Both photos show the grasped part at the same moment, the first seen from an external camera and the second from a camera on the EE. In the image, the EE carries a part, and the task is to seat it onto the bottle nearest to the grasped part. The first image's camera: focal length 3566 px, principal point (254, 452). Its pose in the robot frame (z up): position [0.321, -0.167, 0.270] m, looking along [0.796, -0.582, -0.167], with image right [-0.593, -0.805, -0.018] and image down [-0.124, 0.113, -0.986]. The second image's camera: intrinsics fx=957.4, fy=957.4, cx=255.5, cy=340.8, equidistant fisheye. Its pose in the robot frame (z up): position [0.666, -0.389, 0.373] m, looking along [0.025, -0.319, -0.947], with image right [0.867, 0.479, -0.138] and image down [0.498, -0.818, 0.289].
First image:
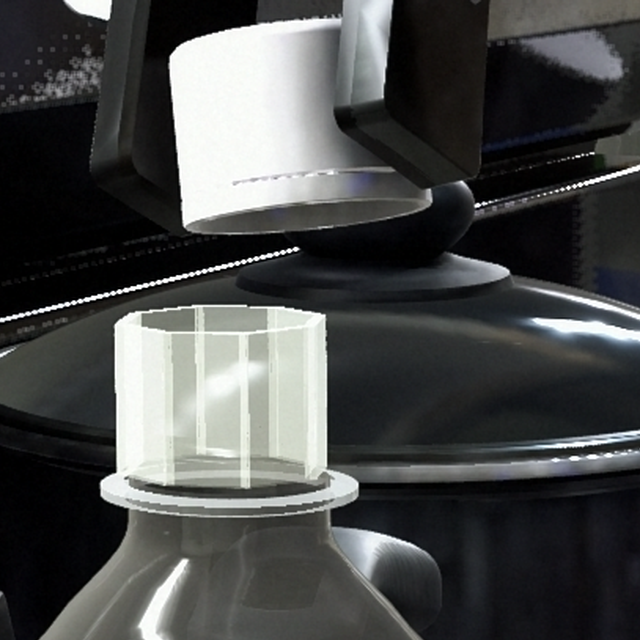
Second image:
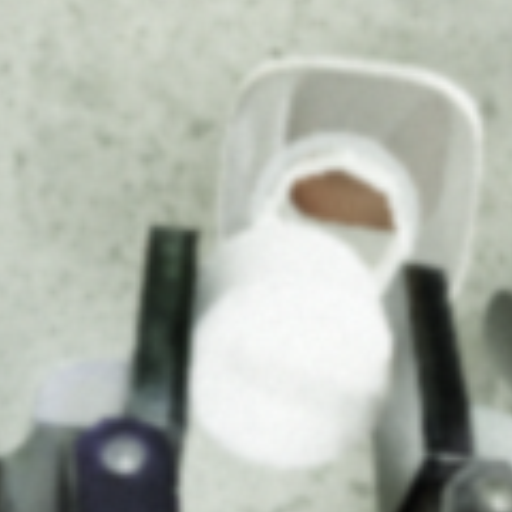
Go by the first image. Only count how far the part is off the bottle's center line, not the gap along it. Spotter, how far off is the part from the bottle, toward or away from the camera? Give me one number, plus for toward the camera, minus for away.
-7 mm
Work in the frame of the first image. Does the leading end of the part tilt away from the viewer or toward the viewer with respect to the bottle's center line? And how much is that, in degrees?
Toward, 11 degrees
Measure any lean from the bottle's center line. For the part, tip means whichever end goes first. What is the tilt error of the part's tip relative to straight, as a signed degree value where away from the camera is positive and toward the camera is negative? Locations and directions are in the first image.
-11°
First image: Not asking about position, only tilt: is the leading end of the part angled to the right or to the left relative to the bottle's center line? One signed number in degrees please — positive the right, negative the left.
5
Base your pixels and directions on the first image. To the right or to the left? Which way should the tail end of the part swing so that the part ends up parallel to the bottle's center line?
Right
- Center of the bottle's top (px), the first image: (220, 318)
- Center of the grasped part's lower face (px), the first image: (308, 219)
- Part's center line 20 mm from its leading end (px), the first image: (290, 59)
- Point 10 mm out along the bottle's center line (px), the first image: (218, 236)
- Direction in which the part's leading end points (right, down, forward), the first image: [0.11, 0.99, -0.03]
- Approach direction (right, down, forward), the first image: [0.02, 0.99, 0.17]
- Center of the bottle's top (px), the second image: (332, 236)
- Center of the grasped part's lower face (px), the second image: (282, 314)
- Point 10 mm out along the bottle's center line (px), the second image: (329, 247)
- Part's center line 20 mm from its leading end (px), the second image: (290, 370)
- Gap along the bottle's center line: 1.1 cm
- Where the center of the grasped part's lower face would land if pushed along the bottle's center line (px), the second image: (290, 297)
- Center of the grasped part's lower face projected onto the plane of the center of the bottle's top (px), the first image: (310, 309)
